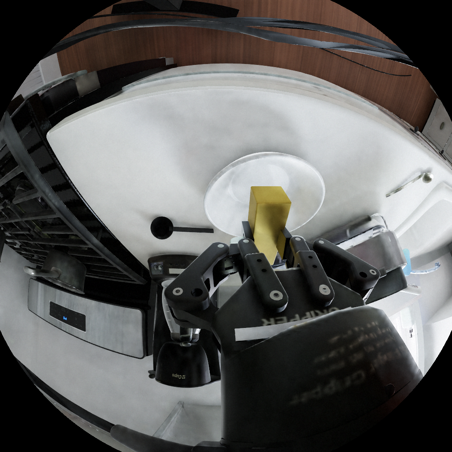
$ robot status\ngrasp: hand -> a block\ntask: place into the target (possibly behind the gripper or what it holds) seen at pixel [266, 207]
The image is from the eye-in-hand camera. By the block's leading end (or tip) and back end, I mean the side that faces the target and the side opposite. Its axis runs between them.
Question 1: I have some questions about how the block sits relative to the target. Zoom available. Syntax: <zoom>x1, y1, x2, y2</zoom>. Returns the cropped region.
<zoom>140, 90, 370, 320</zoom>
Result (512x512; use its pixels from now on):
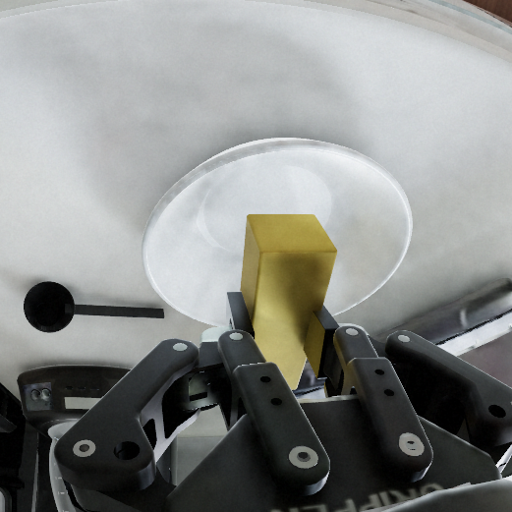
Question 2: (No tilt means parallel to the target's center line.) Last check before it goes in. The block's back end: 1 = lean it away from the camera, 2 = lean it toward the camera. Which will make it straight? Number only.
1
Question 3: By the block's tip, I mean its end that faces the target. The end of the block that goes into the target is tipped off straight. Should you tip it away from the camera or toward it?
toward
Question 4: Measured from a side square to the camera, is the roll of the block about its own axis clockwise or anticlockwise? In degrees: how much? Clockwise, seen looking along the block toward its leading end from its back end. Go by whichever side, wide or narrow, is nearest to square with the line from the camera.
18° clockwise
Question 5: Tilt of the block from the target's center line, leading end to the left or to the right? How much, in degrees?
4° left
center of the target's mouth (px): (281, 262)
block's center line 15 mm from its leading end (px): (275, 315)
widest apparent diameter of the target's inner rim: 258 px
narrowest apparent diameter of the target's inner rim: 174 px
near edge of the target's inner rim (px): (260, 154)
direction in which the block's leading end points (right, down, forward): [-0.02, -0.67, 0.74]
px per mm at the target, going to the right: 2.0
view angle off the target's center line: 51°
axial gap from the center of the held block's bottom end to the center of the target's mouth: 16.7 mm
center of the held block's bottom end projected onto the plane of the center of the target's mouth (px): (265, 264)
